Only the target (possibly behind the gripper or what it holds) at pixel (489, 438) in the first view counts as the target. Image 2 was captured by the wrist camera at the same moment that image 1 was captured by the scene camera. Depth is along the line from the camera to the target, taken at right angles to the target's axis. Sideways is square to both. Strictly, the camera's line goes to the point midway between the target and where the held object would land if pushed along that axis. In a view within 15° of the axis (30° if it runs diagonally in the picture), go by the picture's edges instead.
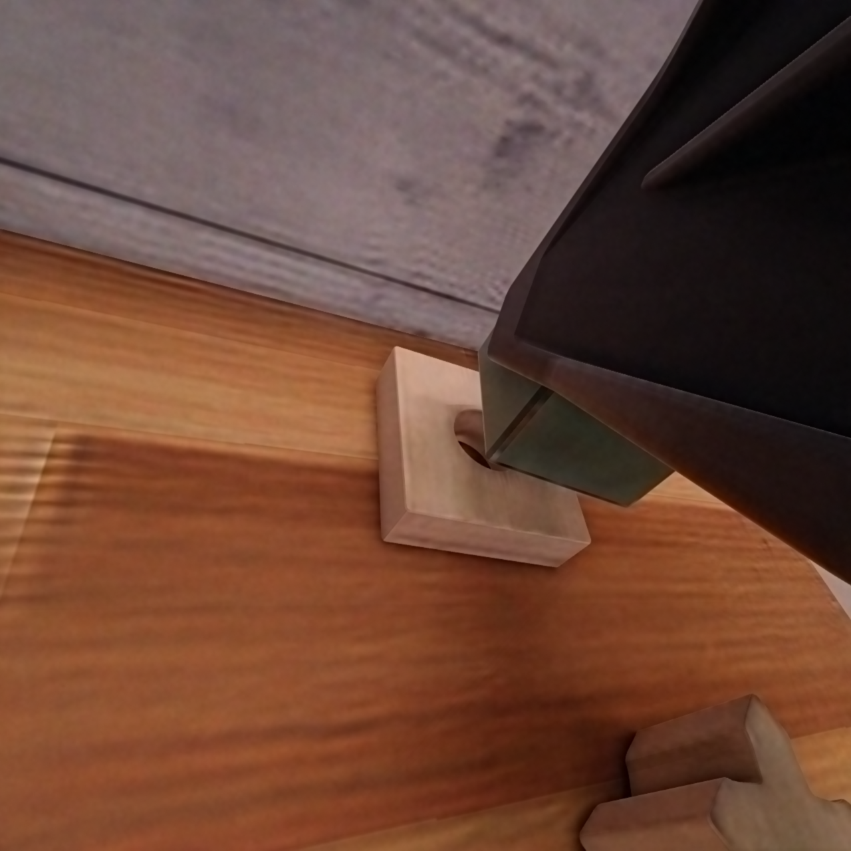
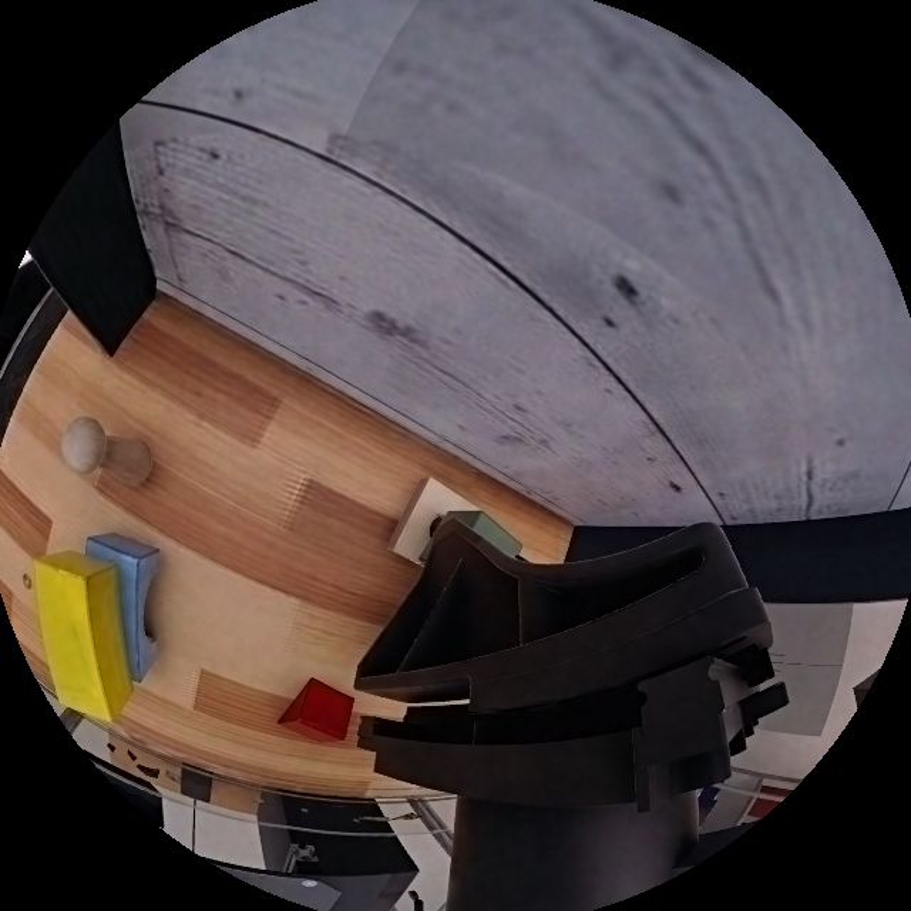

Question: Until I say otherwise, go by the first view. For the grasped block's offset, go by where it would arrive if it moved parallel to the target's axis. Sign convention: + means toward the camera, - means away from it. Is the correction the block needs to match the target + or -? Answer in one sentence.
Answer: The correction is -.

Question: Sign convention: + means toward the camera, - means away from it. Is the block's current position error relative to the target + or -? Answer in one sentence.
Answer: The error is +.

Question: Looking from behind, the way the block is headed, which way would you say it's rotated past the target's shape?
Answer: Clockwise.

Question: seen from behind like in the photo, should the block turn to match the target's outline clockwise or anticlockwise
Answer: anticlockwise

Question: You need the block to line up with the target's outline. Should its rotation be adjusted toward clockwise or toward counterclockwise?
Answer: It should be adjusted toward counterclockwise.

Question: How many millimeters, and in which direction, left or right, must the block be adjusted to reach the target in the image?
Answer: 7 mm, left

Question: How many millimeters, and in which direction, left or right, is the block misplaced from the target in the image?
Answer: 7 mm, right

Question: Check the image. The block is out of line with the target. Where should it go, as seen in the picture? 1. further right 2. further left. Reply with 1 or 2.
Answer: 2
